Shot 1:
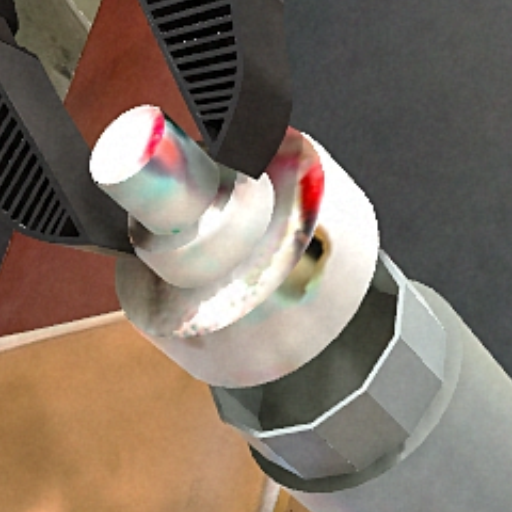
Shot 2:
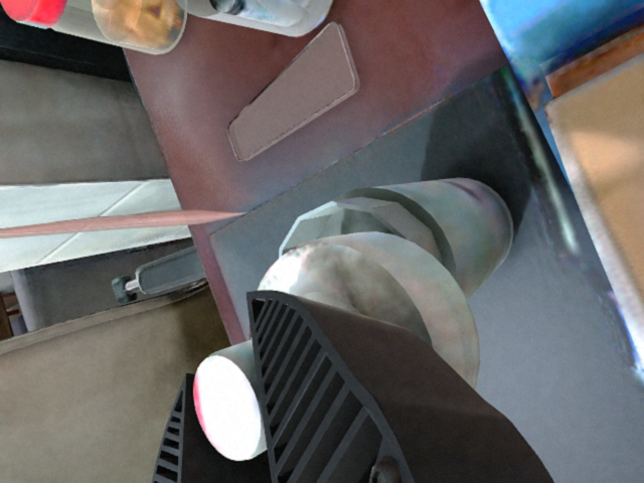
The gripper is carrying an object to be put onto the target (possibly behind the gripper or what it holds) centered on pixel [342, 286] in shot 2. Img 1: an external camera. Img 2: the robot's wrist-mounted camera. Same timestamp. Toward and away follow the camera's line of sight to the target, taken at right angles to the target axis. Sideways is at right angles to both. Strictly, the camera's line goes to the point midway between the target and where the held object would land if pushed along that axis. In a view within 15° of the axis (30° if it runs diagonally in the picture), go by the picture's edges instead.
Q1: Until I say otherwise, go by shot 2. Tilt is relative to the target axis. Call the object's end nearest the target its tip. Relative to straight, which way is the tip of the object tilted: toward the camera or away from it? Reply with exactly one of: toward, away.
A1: toward
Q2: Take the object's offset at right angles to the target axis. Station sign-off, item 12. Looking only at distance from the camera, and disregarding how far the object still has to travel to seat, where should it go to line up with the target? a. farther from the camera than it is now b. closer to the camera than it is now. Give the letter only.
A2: a
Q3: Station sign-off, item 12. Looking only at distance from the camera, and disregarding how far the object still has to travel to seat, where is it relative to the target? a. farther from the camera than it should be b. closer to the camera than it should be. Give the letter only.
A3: b
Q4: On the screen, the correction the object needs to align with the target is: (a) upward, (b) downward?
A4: (a) upward
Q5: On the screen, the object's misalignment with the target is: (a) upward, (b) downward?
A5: (b) downward
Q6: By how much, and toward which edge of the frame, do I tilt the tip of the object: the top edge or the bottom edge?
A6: 7° toward the top edge
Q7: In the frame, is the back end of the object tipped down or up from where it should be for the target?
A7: up
